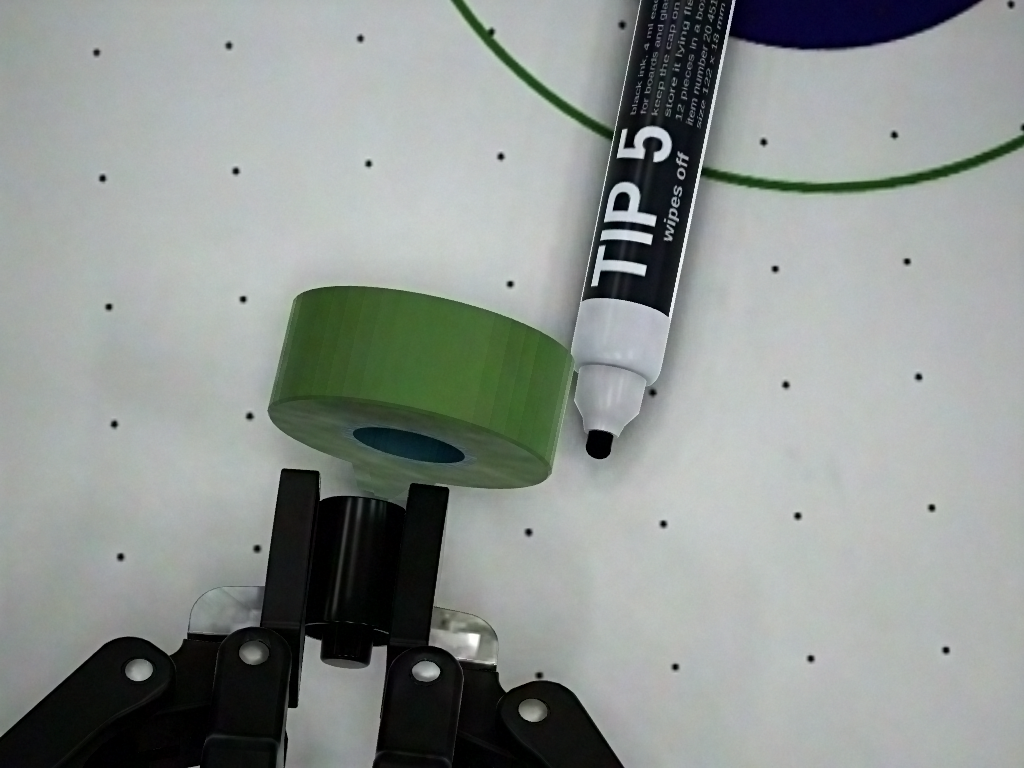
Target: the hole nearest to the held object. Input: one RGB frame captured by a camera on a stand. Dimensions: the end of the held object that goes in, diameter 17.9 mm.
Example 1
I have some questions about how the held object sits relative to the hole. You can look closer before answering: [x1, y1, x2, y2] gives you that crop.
[130, 310, 570, 750]
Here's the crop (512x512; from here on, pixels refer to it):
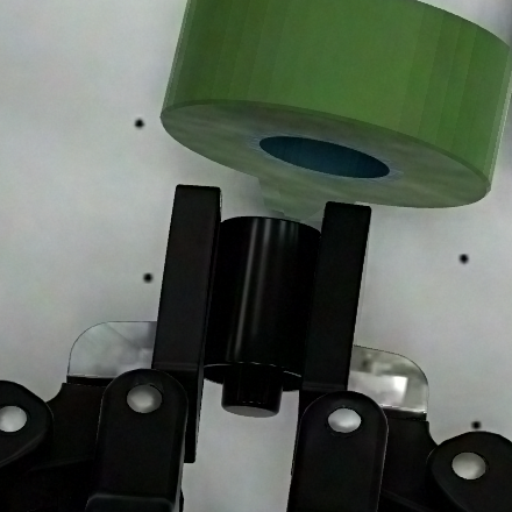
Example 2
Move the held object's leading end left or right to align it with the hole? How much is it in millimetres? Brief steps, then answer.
Leading end at (271, 229), hole at (324, 157)
Gap along the axis ≈ 13.0 mm
Pushed straight in, it lands at (290, 147)
Its miss has a component of 35.5 px left
Scale that way ≈ 6.62 px/mm
Offset = 35.5 / 6.62 = 5.4 mm
Answer: Right, 5.4 mm
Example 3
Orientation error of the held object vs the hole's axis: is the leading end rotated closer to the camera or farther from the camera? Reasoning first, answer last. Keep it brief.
Leading end at (271, 229)
20 mm back along its center line: (256, 359)
If it were straight, that would be at (242, 357)
The difference has a component of 0.7 px closer to the camera
At about 1.24 px/mm, that's 0.7 / 1.24 = 0.6 mm
Its tail end leans asin(0.6 / 20) = 2° that way, so its leading end points farther from the camera
Answer: Farther
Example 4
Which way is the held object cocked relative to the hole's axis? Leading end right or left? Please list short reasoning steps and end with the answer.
Leading end at (271, 229)
20 mm back along its center line: (256, 359)
If it were straight, that would be at (242, 357)
The difference has a component of 13.4 px right
At about 6.71 px/mm, that's 13.4 / 6.71 = 2.0 mm
Its tail end leans asin(2.0 / 20) = 6° that way, so its leading end points left
Answer: Left
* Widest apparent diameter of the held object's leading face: 107 px
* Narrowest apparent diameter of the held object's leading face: 26 px
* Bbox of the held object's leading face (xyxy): [218, 215, 324, 243]
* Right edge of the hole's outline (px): (389, 172)
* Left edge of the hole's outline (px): (259, 142)
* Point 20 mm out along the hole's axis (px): (296, 284)
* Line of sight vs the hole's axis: 77°
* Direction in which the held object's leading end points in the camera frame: [0.11, -0.96, 0.27]
